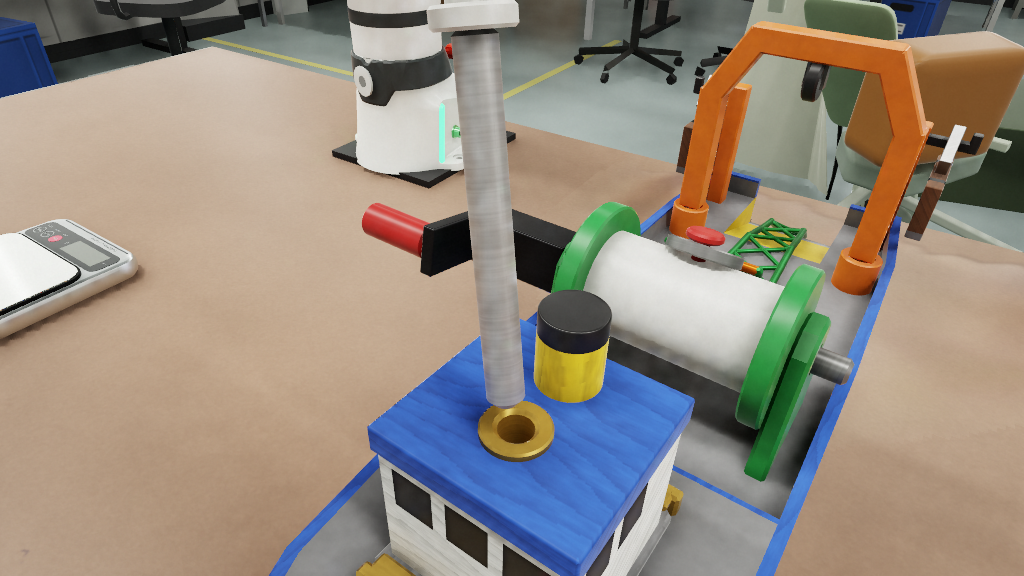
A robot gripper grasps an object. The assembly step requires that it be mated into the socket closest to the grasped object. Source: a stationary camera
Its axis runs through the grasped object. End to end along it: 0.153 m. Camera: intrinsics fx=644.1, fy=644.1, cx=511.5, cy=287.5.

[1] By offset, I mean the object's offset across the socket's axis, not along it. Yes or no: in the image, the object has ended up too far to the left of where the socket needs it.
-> Yes
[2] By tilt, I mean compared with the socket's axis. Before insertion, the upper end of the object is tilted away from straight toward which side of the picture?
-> Left
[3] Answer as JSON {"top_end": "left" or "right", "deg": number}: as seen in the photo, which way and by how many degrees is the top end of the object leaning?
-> {"top_end": "left", "deg": 6}
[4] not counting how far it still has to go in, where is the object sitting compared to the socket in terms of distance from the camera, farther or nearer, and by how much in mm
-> nearer, 4 mm
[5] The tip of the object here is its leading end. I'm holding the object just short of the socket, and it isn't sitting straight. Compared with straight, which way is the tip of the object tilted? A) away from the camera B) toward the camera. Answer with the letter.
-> B
